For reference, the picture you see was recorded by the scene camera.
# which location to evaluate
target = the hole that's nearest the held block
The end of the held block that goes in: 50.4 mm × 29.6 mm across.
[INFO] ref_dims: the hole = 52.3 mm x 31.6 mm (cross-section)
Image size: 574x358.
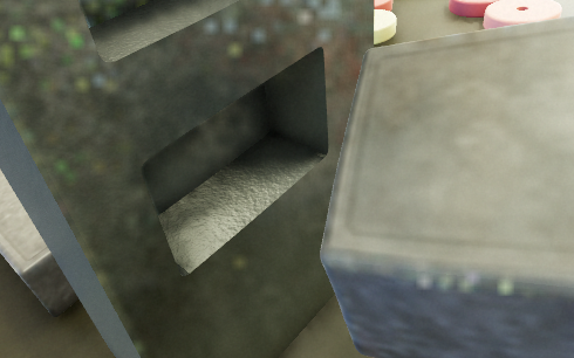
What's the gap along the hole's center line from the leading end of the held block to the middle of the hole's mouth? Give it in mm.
22.9 mm
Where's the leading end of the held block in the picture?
(356, 187)
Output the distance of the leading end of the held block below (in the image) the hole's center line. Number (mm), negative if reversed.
-2.7
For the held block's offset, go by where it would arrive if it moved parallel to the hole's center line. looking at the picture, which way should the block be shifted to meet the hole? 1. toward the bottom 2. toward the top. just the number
1
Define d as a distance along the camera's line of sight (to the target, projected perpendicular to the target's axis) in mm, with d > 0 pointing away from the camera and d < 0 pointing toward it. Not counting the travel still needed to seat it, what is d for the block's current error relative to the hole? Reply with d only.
1.6
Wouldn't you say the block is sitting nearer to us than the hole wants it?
No
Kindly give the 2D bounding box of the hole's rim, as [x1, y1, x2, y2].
[138, 42, 329, 281]
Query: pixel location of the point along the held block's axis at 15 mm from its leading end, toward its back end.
(449, 188)
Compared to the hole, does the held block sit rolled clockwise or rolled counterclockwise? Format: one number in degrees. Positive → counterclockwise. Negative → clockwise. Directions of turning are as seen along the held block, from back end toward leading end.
10
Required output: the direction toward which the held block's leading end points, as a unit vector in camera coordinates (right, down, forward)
[-0.85, 0.04, 0.53]
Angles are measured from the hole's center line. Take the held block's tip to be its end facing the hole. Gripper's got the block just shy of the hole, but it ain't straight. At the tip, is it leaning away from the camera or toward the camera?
Toward
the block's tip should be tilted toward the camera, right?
no
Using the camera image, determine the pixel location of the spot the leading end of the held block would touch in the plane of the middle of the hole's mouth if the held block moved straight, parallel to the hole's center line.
(263, 148)
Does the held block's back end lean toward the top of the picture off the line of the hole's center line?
yes
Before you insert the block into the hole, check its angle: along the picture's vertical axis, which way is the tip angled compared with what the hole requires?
Down
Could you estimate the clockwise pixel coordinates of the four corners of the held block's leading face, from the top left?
(359, 45), (382, 150), (352, 356), (308, 258)
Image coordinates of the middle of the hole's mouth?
(254, 158)
